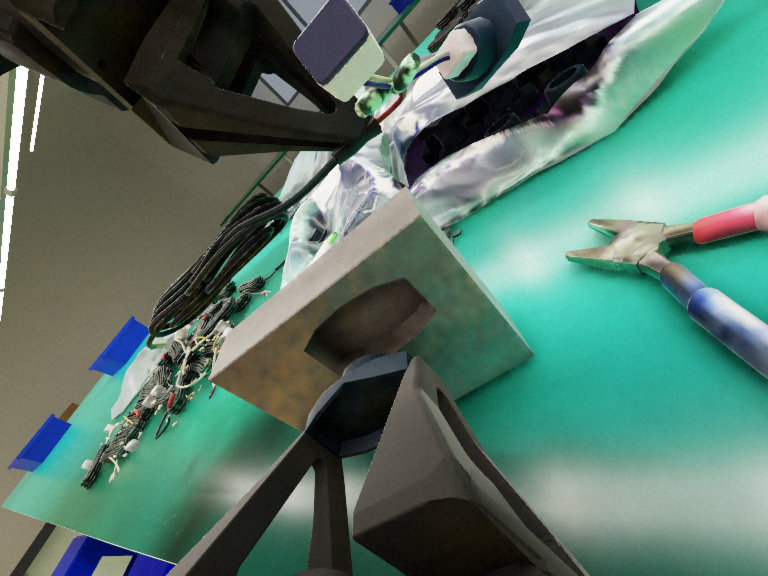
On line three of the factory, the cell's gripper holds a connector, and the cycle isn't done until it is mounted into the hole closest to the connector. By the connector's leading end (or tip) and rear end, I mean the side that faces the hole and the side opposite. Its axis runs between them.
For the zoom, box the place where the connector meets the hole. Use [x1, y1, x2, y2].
[260, 250, 510, 500]
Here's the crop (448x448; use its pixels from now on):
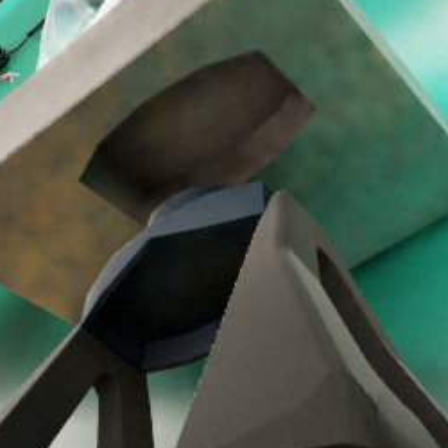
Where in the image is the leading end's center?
(201, 224)
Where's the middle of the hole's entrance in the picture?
(195, 145)
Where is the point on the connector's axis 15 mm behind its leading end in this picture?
(198, 270)
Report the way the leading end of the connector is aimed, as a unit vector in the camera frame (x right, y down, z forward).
[0.01, -0.45, 0.89]
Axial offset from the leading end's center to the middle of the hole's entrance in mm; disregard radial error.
7.1 mm
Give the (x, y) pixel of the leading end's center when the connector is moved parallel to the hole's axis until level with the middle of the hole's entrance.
(199, 202)
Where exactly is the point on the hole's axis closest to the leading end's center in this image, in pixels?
(197, 166)
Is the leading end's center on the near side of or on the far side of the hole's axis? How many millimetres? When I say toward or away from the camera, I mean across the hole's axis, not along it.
19.0 mm to the far side
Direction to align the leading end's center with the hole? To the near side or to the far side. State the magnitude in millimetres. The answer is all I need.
19.0 mm to the near side
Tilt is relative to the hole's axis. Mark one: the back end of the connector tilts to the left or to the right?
left
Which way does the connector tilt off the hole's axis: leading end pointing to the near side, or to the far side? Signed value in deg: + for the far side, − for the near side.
7.2
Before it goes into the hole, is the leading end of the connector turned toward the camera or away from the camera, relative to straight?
away
